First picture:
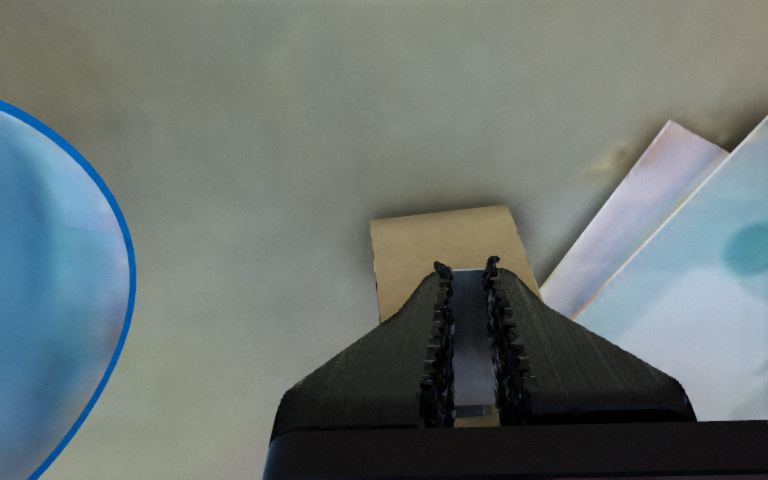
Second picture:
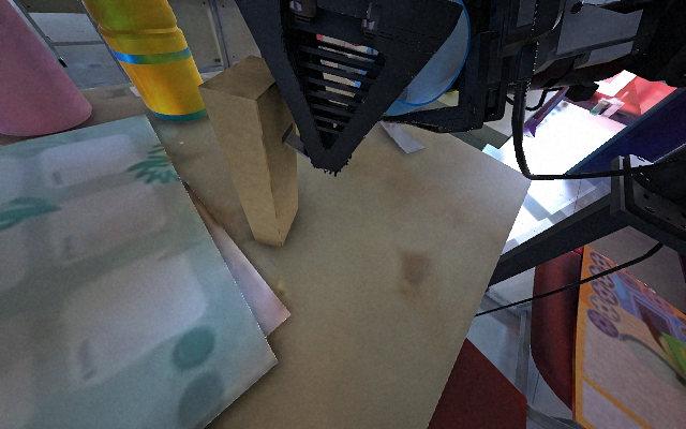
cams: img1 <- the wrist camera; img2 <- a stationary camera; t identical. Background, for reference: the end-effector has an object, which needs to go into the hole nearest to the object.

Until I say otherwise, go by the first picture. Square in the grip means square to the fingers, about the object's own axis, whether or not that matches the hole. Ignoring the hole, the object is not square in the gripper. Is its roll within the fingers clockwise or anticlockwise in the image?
Anticlockwise

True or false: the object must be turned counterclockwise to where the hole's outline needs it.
True

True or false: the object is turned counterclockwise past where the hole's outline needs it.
False

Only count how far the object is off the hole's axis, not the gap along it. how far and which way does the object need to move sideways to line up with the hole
5.4 mm left

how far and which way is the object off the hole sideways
5.4 mm right

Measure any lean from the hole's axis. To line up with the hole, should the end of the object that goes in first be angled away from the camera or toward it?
away

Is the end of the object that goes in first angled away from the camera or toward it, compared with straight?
toward

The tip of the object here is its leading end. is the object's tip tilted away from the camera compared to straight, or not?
no
